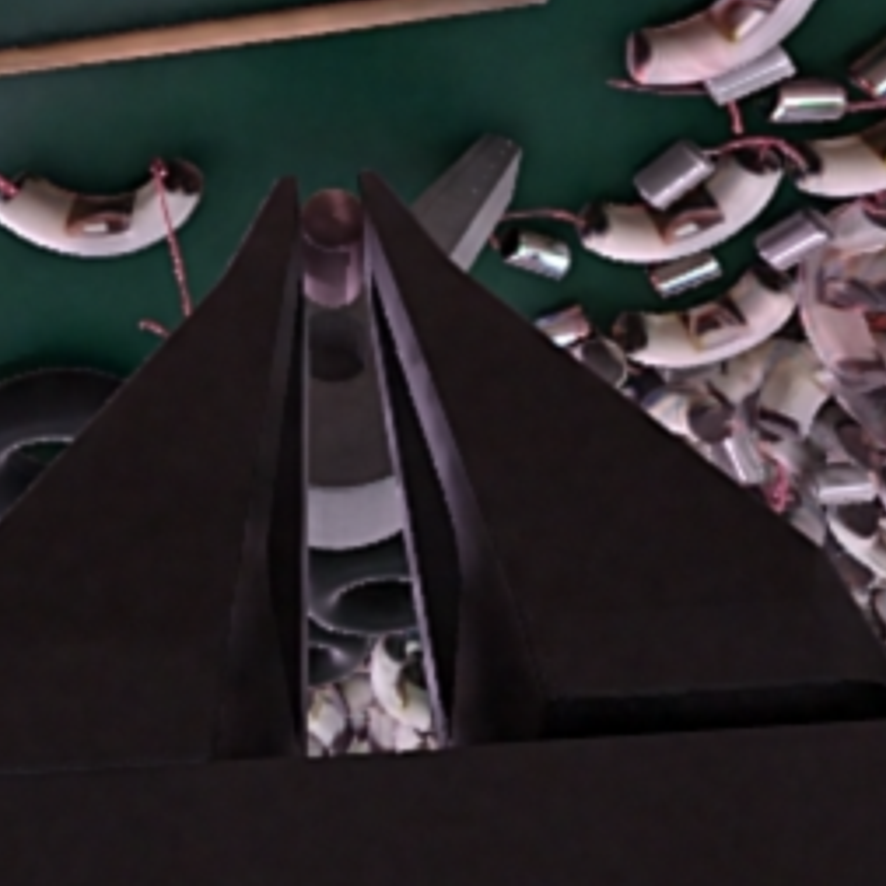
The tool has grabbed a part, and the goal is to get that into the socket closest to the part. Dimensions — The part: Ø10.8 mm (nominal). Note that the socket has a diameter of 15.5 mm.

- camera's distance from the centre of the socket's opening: 15.4 cm
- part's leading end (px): (331, 277)
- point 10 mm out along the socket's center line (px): (333, 312)
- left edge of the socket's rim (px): (292, 342)
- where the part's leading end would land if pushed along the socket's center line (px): (328, 369)
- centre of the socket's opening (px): (332, 344)

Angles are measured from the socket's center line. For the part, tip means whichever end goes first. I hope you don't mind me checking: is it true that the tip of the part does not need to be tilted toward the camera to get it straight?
No

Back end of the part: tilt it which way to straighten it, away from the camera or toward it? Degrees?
Away from the camera, 10°

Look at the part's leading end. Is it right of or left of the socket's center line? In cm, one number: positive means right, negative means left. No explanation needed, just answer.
-0.06

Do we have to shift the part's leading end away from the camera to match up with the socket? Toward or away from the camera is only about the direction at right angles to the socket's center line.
yes

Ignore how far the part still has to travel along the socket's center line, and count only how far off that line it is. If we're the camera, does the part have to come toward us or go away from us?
away from us
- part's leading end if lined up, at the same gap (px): (335, 254)
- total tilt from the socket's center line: 10°
